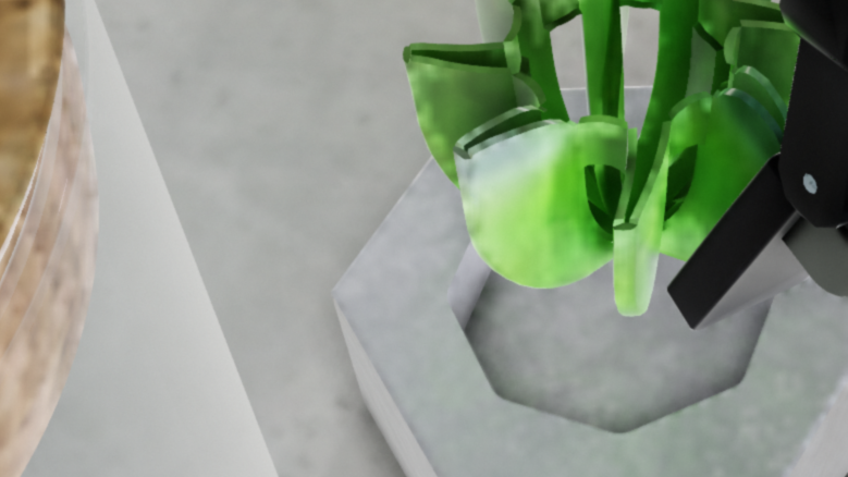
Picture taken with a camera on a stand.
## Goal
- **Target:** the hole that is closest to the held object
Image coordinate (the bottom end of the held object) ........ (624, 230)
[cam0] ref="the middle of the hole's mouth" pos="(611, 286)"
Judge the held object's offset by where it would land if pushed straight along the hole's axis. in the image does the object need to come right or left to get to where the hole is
left
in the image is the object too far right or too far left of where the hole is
too far right
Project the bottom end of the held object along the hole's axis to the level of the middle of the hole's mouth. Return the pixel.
(628, 283)
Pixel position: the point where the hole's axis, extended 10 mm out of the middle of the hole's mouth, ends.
(608, 253)
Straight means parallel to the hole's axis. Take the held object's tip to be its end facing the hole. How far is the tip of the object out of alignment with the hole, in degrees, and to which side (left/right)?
2 degrees, left
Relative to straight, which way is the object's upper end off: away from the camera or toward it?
Its upper end is off away from the camera.
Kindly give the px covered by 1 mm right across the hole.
6.3
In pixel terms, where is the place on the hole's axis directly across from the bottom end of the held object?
(607, 233)
